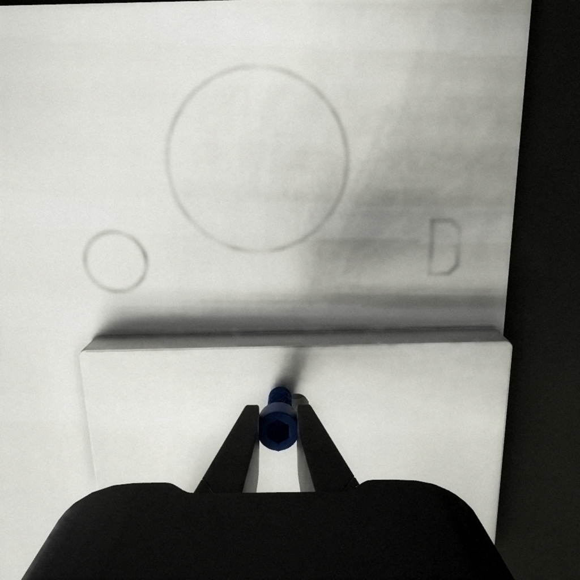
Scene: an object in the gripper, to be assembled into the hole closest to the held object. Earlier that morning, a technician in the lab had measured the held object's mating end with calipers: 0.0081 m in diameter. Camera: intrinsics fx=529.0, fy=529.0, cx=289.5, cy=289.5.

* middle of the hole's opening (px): [296, 405]
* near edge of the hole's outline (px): [296, 393]
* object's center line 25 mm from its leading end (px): [278, 426]
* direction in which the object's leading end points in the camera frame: [0.01, -0.17, 0.99]
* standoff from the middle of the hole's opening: 0.6 mm
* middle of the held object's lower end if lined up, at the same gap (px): [296, 406]
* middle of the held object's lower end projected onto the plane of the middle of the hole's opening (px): [280, 396]

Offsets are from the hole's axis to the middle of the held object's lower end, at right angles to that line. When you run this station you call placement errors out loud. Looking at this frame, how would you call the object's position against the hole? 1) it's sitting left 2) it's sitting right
1

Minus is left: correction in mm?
5.7 mm

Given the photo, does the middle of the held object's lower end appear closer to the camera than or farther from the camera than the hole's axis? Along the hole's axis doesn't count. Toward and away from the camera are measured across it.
closer

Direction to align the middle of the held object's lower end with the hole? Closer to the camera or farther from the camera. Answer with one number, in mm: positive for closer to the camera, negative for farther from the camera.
-3.5

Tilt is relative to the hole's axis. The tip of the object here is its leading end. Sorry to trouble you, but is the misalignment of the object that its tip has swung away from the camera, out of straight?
Yes

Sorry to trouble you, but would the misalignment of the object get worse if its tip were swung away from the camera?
Yes
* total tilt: 5.2 degrees
